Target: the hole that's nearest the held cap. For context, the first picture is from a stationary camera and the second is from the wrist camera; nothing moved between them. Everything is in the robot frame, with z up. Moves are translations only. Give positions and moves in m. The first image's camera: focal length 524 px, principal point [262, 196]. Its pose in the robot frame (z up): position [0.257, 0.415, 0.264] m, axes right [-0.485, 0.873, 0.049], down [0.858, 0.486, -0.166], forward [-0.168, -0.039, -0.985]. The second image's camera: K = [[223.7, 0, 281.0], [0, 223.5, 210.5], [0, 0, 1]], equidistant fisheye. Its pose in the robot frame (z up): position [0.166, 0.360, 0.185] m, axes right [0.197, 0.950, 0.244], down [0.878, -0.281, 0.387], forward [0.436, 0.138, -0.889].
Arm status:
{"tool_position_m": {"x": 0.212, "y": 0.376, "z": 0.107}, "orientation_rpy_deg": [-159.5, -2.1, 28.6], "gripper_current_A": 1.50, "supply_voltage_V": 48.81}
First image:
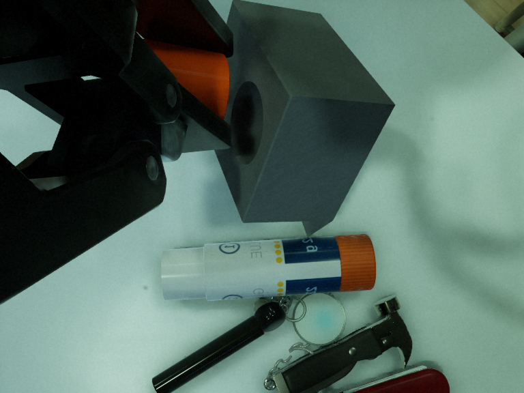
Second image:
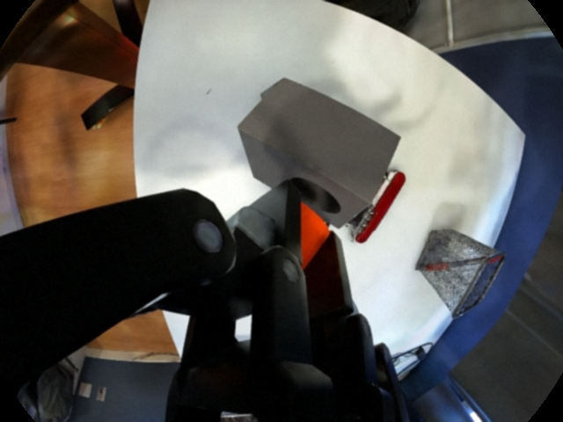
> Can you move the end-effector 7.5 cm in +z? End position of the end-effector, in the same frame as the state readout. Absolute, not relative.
{"x": 0.212, "y": 0.376, "z": 0.182}
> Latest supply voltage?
48.81 V
